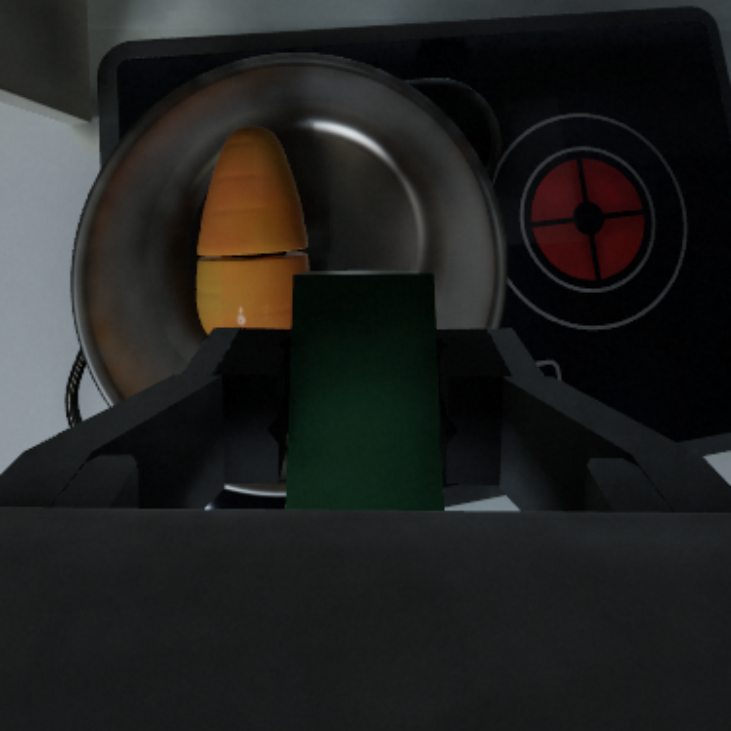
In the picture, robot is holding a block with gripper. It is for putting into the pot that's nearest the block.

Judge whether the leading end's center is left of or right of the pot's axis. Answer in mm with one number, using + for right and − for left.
+13.4
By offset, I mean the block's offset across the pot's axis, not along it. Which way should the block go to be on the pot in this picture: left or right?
left
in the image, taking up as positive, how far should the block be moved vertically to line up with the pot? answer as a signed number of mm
+20.8 mm
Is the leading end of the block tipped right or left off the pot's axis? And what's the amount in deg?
Right, 1°
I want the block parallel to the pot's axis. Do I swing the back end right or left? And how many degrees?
Right, 1°
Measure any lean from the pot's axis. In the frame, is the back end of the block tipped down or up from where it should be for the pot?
up
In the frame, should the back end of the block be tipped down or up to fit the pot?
down
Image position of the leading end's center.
(352, 350)
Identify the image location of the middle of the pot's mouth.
(300, 260)
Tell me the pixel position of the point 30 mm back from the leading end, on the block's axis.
(361, 381)
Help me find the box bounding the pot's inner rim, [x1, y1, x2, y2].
[81, 62, 498, 486]
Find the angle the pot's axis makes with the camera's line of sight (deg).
7°
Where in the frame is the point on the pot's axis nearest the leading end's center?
(299, 266)
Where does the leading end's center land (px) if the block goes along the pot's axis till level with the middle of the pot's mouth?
(348, 336)
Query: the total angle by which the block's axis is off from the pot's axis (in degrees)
7°
